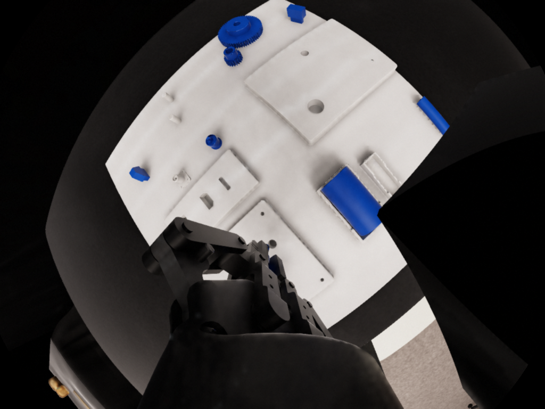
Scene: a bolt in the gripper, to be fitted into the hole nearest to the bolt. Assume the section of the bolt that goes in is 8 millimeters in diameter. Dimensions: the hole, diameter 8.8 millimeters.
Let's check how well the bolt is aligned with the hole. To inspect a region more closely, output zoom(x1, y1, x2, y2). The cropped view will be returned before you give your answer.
zoom(230, 190, 330, 290)
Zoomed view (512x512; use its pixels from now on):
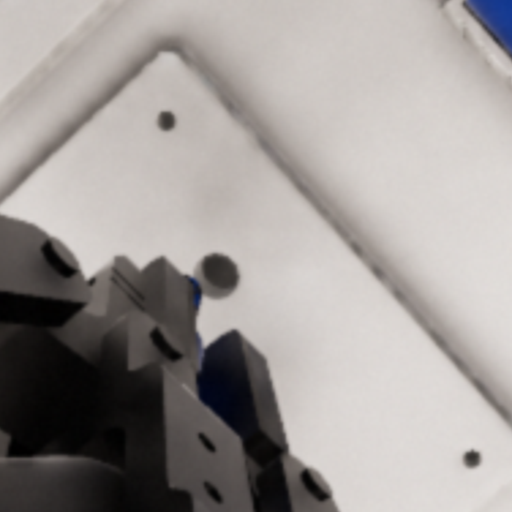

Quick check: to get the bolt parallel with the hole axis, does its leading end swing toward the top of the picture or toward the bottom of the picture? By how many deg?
Can't tell exactly from this view: probably between 2° down and 61° down. A closer look or another angle would help.

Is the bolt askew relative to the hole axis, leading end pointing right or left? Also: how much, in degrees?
Can't tell exactly from this view: probably between 17° left and 42° right. I'd look again from closer, or from another side.

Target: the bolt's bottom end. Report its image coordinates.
(180, 292)

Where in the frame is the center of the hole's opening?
(215, 276)

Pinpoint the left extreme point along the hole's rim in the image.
(193, 275)

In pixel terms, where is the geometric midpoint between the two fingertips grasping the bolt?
(167, 359)

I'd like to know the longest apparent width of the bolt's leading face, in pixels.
44

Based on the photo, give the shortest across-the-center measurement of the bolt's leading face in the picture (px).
39

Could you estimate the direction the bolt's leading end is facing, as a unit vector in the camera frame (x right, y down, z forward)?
[0.08, -0.26, 0.96]

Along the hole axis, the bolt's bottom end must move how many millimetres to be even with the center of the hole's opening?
14 mm

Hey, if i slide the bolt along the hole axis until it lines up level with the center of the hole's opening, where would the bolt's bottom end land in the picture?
(194, 276)
